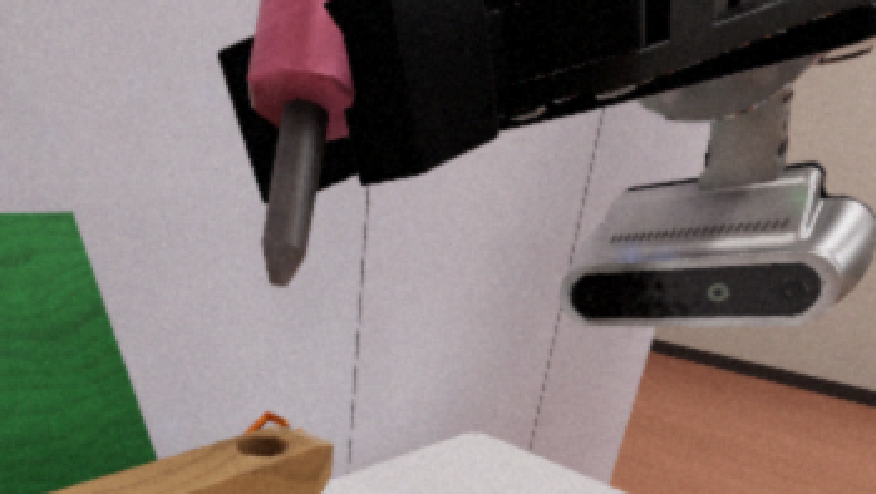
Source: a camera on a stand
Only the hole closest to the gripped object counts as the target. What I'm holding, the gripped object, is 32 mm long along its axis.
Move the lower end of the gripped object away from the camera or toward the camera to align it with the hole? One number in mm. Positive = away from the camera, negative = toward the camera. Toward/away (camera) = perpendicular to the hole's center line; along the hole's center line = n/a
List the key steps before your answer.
Bottom at [277, 285], hole at [261, 446]
Gap along the axis ≈ 20.0 mm
Pushed straight in, it lands at [277, 447]
Its miss has a component of 0.8 px toward the camera
Scale that way ≈ 3.27 px/mm
Offset = 0.8 / 3.27 = 0.2 mm
Answer: +0.2

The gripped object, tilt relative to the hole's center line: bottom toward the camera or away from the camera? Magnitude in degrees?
24 degrees toward

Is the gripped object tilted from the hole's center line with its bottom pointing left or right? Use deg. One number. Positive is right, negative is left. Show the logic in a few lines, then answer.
Bottom at [277, 285]
20 mm back along its center line: [308, 103]
If it were straight, that would be at [278, 72]
The difference has a component of 32.9 px right
At about 9.66 px/mm, that's 32.9 / 9.66 = 3.4 mm
Its top leans asin(3.4 / 20) = 10° that way, so its bottom points left
Answer: -10
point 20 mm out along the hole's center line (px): [259, 285]
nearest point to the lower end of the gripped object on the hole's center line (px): [259, 284]
